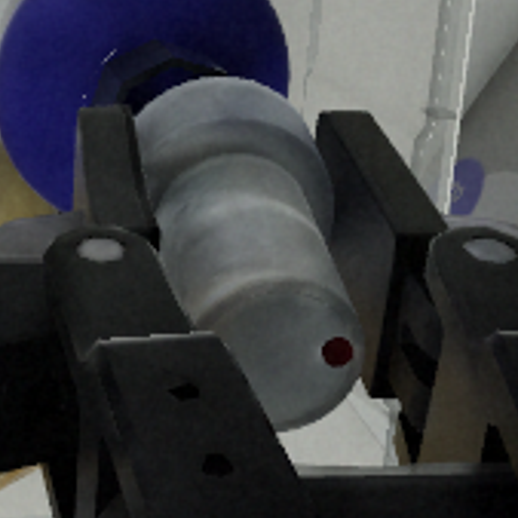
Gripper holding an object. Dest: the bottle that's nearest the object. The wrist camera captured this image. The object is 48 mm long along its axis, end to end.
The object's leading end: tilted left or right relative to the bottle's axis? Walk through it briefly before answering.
Leading end at (214, 170)
30 mm back along its center line: (258, 276)
If it were straight, that would be at (288, 256)
The difference has a component of 28.2 px left
At about 8.33 px/mm, that's 28.2 / 8.33 = 3.4 mm
Its back end leans asin(3.4 / 30) = 7° that way, so its leading end points right
Answer: Right

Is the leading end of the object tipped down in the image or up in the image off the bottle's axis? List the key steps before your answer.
Leading end at (214, 170)
30 mm back along its center line: (258, 276)
If it were straight, that would be at (288, 256)
The difference has a component of 19.7 px down in the image
At about 7.97 px/mm, that's 19.7 / 7.97 = 2.5 mm
Its back end leans asin(2.5 / 30) = 5° that way, so its leading end points up in the image
Answer: Up

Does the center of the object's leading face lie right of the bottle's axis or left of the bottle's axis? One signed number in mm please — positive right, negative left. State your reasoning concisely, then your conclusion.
Leading end at (214, 170), bottle at (175, 129)
Gap along the axis ≈ 19.4 mm
Pushed straight on, it lands at (177, 129)
Its miss has a component of 2.2 px right
Scale that way ≈ 6.4 px/mm
Offset = 2.2 / 6.4 = 0.3 mm
Answer: +0.3
